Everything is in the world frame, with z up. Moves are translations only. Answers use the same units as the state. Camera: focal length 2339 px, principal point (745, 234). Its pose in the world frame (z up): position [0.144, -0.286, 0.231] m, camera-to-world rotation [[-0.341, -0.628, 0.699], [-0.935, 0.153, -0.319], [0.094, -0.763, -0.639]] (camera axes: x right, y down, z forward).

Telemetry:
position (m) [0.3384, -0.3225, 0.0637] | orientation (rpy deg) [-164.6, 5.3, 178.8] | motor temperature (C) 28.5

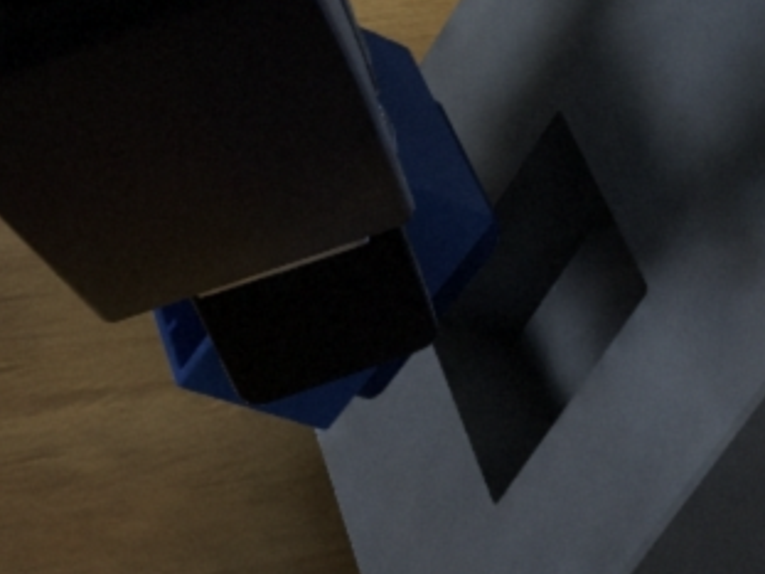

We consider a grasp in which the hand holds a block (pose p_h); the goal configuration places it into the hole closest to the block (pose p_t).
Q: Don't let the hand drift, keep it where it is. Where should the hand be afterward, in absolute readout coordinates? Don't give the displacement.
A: [0.3384, -0.3225, 0.0637]
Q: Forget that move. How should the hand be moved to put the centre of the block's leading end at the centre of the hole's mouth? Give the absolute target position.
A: [0.3335, -0.3356, 0.0569]
